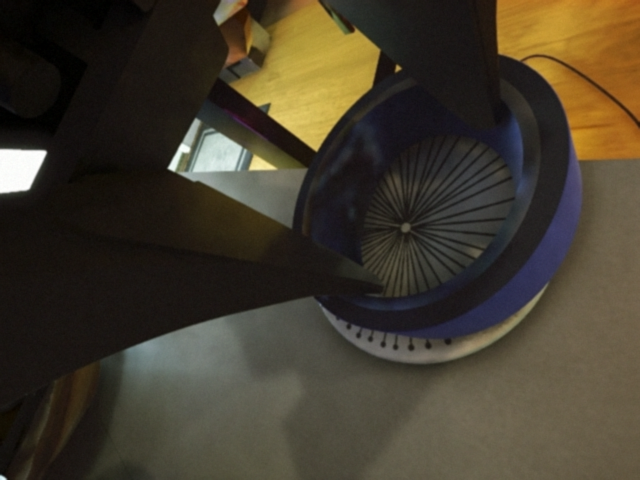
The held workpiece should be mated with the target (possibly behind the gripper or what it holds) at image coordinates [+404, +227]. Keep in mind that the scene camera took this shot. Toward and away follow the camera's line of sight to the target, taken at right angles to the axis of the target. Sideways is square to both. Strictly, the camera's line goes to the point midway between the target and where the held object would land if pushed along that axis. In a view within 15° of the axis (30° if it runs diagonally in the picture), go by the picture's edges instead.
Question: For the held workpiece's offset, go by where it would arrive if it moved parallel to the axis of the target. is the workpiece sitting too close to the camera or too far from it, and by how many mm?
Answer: too close to the camera, 4.8 mm
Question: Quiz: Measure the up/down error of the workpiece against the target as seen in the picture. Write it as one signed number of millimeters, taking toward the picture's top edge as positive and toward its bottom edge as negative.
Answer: +10.5 mm
